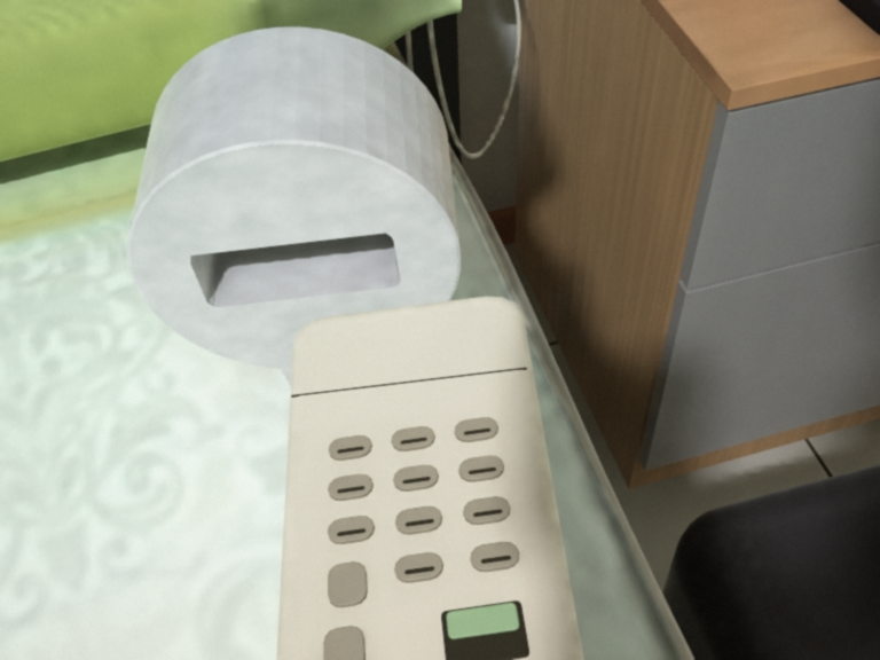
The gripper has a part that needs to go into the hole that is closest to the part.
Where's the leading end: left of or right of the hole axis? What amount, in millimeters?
30.3 mm right

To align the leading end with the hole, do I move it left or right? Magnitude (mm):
30.3 mm left

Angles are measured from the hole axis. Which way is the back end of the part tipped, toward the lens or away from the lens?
Toward the lens

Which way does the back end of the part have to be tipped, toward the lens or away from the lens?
Away from the lens

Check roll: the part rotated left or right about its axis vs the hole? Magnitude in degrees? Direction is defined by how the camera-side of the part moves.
1° left

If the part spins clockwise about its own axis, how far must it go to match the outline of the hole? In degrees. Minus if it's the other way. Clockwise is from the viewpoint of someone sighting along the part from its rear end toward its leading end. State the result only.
1

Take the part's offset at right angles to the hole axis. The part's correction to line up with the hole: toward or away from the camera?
Away

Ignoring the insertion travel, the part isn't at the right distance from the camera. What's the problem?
It's too close to the camera.

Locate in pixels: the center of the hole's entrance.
[297, 271]

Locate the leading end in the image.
[409, 330]

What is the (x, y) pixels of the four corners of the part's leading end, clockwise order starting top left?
[306, 315], [503, 288], [508, 344], [322, 368]

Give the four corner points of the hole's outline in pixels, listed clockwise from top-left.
[187, 256], [391, 232], [402, 286], [209, 308]

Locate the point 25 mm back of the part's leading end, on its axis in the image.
[415, 405]

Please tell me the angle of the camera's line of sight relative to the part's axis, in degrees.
45

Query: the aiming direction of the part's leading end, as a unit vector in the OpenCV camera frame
[-0.07, -0.71, 0.70]

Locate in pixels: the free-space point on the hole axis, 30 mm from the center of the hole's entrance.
[294, 351]

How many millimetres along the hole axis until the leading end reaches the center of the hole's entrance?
37.5 mm

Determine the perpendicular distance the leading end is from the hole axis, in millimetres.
35.1
